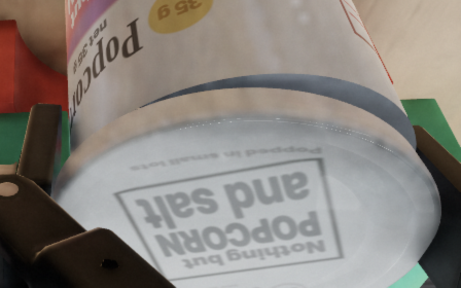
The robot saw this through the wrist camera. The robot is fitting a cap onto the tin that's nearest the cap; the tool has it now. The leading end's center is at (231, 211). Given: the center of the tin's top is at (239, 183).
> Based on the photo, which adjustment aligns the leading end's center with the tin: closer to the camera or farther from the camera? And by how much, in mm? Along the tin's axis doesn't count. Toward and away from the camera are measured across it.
closer, 0.6 mm

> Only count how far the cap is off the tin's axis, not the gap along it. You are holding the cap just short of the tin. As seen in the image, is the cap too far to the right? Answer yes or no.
No

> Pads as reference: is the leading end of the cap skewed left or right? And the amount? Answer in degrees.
0 degrees

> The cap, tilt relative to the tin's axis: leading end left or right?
right

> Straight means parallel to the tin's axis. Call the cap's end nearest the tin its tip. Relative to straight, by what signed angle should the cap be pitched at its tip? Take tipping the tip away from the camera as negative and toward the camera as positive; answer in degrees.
+5°
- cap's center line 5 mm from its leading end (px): (233, 232)
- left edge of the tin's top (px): (77, 214)
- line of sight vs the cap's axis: 57 degrees
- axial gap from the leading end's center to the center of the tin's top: 6.0 mm
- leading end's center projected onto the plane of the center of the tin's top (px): (225, 187)
